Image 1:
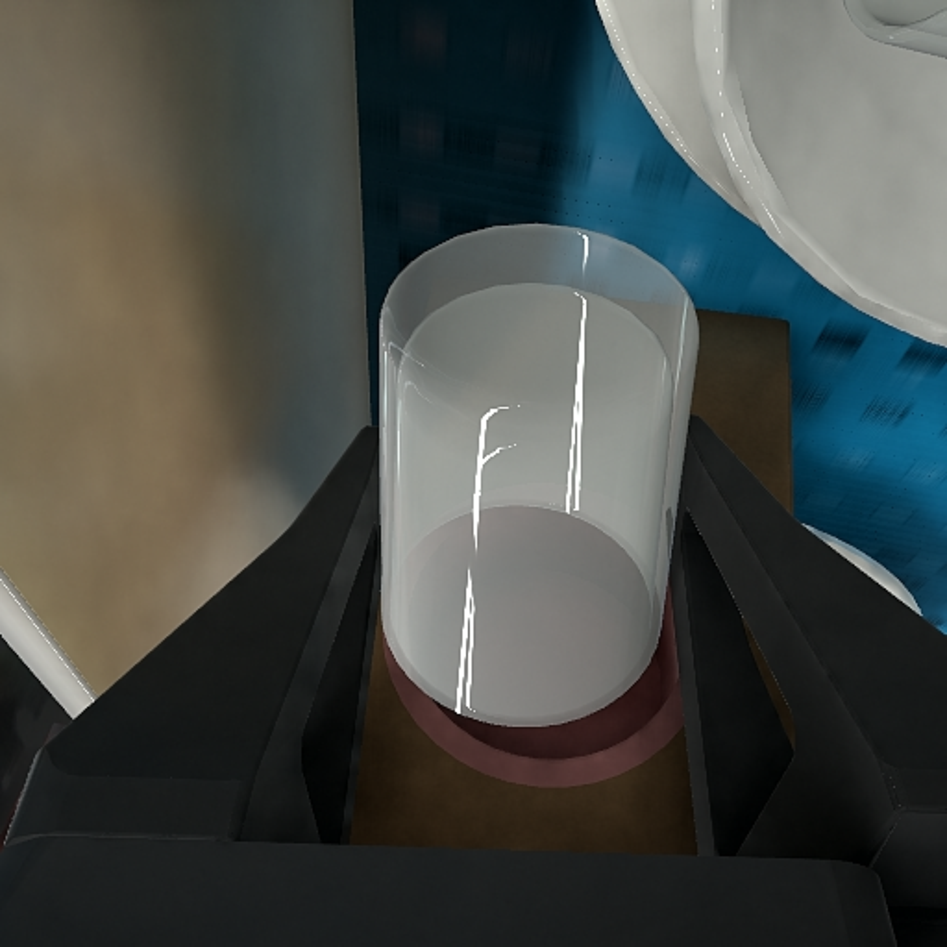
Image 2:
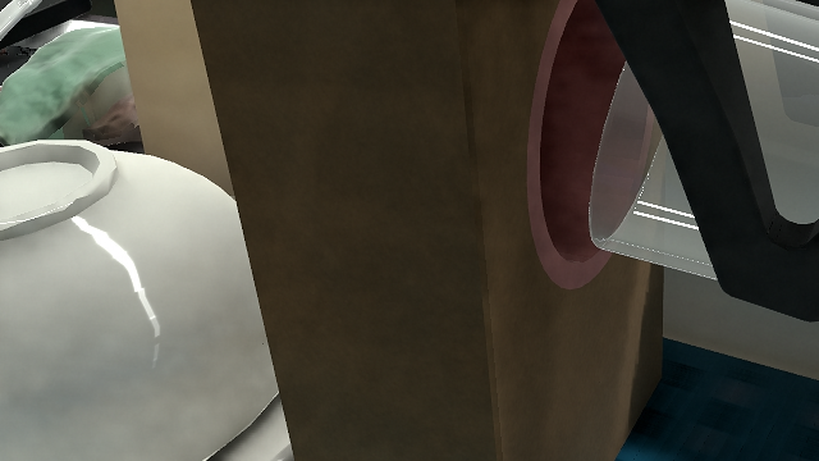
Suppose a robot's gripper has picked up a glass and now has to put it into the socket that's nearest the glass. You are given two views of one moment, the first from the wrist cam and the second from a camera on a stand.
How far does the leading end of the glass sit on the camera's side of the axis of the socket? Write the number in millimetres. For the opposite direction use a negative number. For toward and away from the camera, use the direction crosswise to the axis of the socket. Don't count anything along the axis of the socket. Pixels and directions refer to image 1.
-0.1

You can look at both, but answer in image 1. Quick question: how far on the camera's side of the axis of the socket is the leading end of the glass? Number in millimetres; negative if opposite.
-0.1

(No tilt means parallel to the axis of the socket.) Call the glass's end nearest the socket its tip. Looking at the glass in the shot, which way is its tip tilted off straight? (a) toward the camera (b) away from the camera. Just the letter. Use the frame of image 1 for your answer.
a

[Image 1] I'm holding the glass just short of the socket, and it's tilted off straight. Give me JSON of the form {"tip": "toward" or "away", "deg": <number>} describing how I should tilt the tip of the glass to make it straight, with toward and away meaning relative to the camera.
{"tip": "away", "deg": 11}
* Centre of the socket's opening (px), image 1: (546, 620)
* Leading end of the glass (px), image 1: (520, 603)
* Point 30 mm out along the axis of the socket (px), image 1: (557, 536)
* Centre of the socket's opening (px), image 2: (601, 120)
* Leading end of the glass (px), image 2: (642, 112)
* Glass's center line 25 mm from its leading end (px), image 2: (794, 155)
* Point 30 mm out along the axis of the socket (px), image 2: (789, 142)
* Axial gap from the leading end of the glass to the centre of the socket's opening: 5.4 mm
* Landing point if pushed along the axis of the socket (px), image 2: (611, 109)
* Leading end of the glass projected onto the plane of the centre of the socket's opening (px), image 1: (519, 616)
